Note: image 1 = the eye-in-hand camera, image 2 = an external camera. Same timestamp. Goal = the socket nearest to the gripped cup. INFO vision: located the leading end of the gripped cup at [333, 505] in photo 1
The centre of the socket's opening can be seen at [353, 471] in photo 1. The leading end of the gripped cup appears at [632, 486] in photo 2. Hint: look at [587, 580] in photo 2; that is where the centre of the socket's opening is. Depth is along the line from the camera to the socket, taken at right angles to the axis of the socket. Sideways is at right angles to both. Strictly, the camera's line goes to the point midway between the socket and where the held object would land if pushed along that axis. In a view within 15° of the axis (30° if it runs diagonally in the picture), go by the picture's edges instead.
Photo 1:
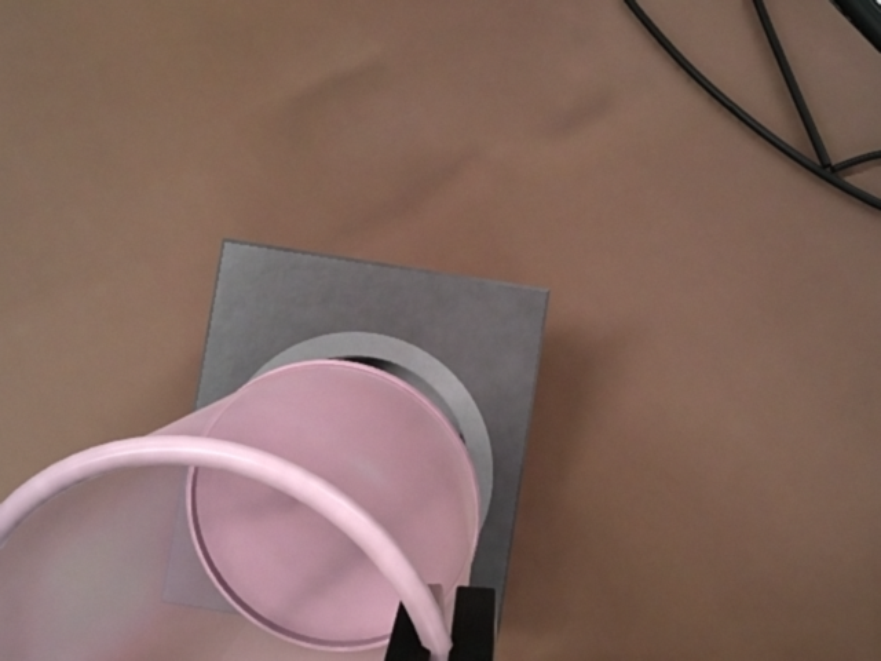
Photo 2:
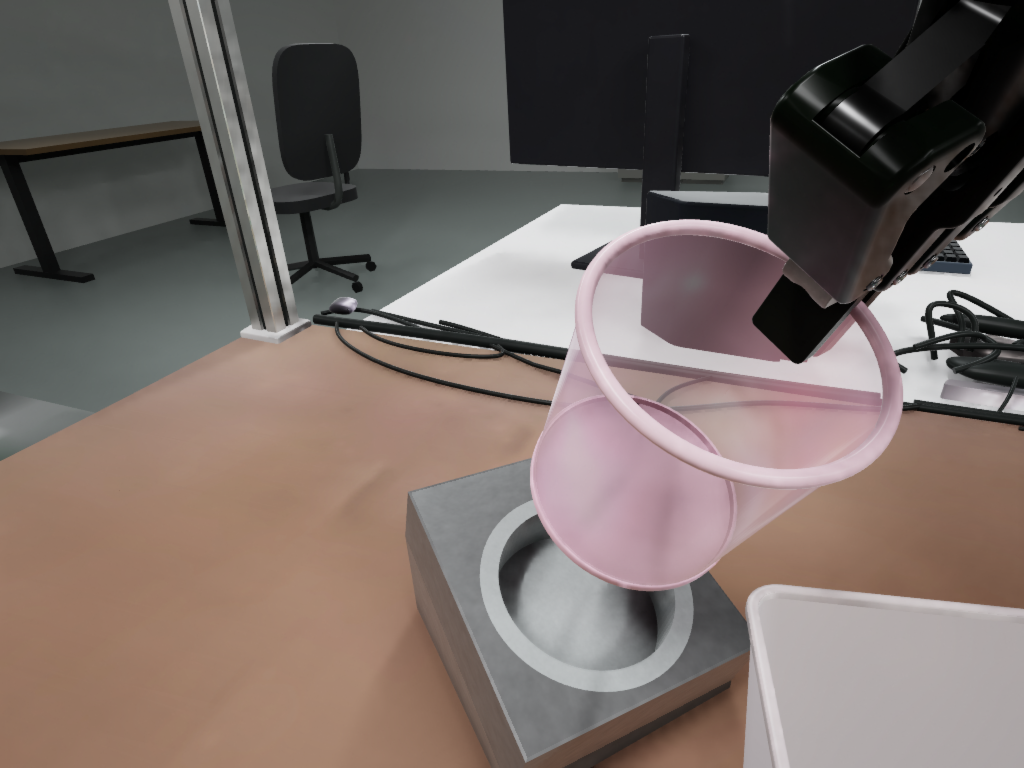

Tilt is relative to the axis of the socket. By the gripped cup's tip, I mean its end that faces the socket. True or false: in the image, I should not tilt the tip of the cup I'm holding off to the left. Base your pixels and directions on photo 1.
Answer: False
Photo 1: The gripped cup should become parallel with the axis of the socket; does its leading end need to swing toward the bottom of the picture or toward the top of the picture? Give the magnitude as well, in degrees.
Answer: Down, 11.4 degrees
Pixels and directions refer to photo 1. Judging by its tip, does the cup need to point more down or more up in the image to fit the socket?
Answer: down
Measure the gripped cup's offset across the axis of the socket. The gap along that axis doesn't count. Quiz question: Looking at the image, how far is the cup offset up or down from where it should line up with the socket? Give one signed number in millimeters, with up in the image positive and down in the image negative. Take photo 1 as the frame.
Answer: -1.4 mm
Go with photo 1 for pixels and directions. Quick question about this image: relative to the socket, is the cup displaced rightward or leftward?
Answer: It's displaced rightward.
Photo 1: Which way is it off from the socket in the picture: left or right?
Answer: Right
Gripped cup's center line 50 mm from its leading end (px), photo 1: [276, 585]
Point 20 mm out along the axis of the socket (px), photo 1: [347, 478]
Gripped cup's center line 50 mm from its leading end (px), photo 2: [678, 421]
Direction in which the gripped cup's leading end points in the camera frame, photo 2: [-0.15, 0.56, 0.82]
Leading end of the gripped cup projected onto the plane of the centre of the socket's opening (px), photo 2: [591, 581]
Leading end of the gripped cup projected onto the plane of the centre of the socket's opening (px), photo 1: [357, 475]
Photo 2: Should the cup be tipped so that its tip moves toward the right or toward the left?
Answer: Its tip should move toward the right.
